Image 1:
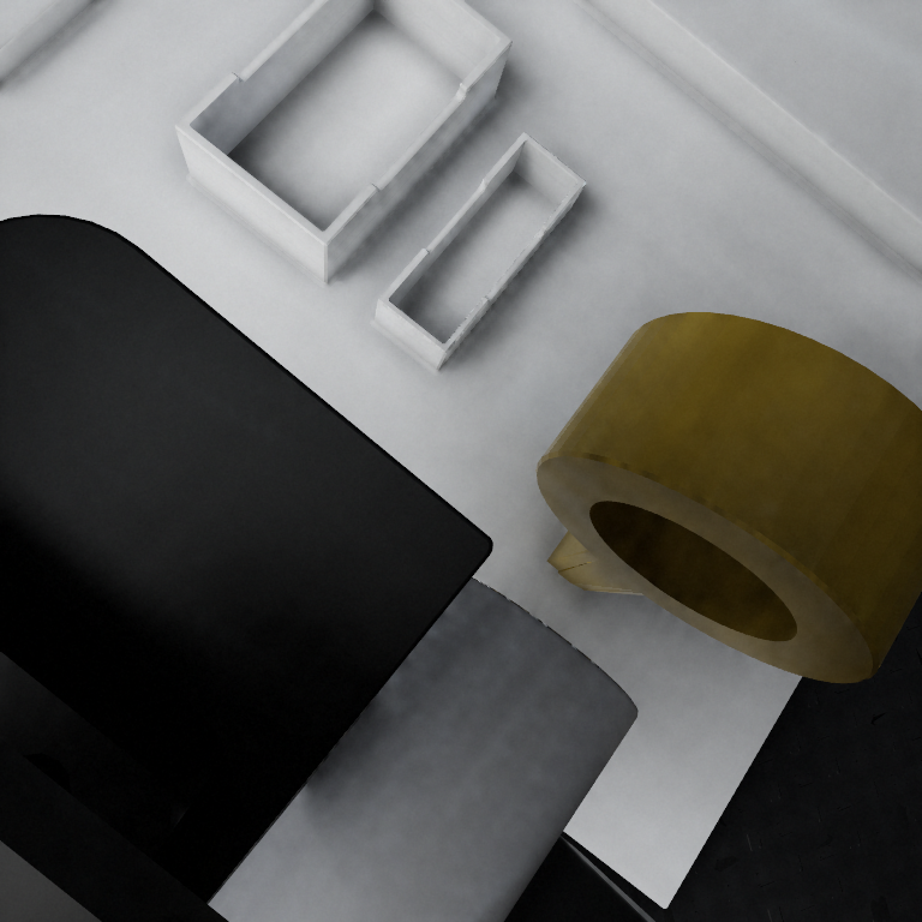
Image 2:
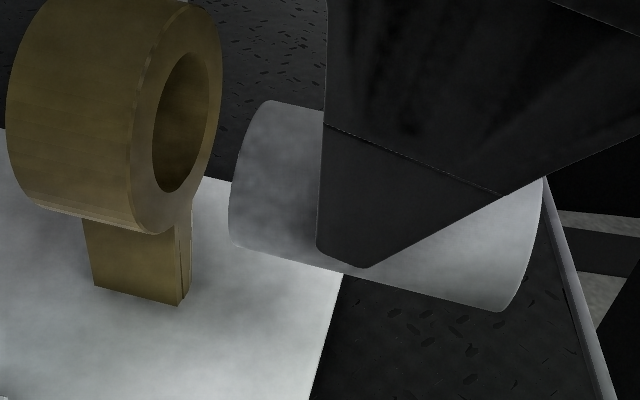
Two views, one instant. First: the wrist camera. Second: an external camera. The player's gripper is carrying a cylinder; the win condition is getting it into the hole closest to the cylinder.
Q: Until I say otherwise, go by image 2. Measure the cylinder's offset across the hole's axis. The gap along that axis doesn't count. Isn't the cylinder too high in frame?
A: No
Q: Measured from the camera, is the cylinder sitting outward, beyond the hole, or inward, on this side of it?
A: Inward
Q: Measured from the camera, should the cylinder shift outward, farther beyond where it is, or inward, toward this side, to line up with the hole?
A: Outward
